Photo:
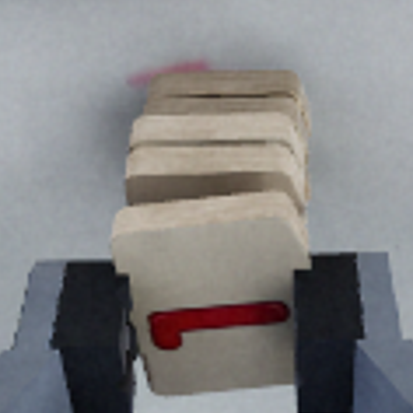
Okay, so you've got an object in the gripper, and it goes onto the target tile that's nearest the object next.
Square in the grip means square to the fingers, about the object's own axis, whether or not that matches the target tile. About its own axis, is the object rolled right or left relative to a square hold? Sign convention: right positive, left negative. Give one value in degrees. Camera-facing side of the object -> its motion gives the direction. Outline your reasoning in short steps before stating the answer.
Across its leading end, its midline runs from (134,293) to (314,274)
Square in the fingers, that would run from (132,286) to (314,280)
So it's rolled about 6° left
Answer: -6

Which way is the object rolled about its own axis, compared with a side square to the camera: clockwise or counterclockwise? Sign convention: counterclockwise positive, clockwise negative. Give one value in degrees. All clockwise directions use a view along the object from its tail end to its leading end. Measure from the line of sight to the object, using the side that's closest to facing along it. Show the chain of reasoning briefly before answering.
Across its leading end, its midline runs from (134,293) to (314,274)
Square to the camera, that would run from (132,282) to (314,285)
So it's rolled about 10° counterclockwise
Answer: 10

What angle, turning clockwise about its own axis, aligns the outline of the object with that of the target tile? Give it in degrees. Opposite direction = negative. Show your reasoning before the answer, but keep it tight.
Across its leading end, its midline runs from (134,293) to (314,274)
Matched to the target tile, that would run from (132,286) to (314,280)
So it's rolled about 6° counterclockwise
Answer: 6

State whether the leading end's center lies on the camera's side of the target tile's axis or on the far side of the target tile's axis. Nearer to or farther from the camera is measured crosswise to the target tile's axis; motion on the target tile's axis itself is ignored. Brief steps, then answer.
Leading end at (223,283), target tile at (219,246)
Gap along the axis ≈ 9.8 mm
Pushed straight on, it lands at (225,232)
Its miss has a component of 13.9 px towards the camera
Scale that way ≈ 3.88 px/mm
Offset = 13.9 / 3.88 = 3.6 mm
Answer: camera's side

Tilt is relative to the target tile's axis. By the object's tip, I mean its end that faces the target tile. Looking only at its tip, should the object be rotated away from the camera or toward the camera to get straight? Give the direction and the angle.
Toward the camera, 8°

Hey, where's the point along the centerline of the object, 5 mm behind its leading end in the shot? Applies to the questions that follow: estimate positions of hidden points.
(223,308)

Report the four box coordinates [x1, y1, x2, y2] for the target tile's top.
[123, 171, 304, 311]

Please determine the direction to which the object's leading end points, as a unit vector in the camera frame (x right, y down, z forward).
[-0.02, -0.50, 0.86]

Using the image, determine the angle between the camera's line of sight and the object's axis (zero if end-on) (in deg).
46°
